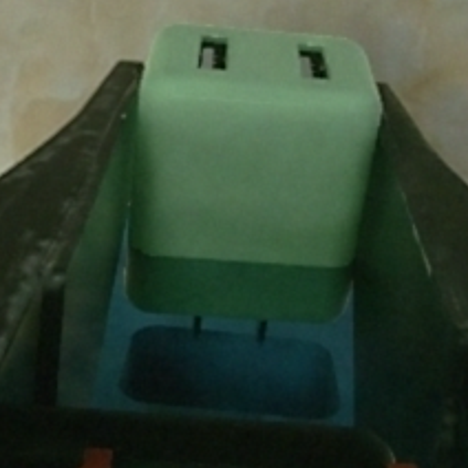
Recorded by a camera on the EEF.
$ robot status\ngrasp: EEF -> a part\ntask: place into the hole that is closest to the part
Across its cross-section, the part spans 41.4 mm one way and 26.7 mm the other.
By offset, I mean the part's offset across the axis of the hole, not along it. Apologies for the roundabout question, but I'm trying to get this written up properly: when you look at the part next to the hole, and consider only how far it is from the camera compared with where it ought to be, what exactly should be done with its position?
Move it farther from the camera
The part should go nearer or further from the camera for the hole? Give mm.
Further, 1.8 mm.
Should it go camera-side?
No.
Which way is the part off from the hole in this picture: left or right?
left
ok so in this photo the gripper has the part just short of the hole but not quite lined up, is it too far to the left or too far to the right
too far to the left
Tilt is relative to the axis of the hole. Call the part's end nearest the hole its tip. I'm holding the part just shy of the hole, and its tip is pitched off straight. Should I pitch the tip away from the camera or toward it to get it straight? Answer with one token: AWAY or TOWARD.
TOWARD
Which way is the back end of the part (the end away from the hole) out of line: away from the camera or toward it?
Toward it
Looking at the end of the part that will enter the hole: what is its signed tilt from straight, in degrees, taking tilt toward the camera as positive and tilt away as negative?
-19°
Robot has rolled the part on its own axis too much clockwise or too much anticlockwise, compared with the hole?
anticlockwise
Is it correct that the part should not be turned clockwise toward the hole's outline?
No
